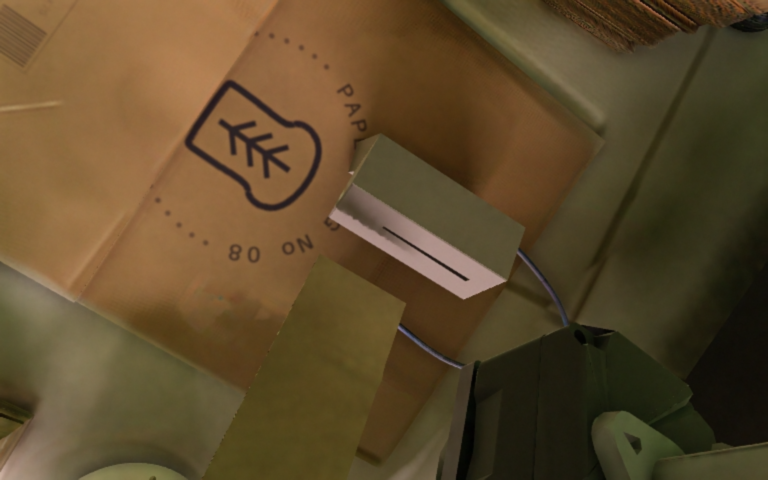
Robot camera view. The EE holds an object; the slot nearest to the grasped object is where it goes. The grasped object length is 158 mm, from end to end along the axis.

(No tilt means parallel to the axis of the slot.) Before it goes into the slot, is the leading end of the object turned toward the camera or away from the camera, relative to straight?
away

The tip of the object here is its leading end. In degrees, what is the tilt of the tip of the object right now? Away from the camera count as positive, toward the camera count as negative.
+15°

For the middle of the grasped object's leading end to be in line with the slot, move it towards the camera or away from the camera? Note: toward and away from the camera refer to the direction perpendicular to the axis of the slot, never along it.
towards

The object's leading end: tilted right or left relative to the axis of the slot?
left
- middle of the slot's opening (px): x=425, y=254
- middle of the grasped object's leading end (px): x=363, y=279
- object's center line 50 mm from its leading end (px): x=322, y=377
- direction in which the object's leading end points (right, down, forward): [0.28, -0.68, 0.68]
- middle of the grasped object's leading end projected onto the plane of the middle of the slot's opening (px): x=383, y=239
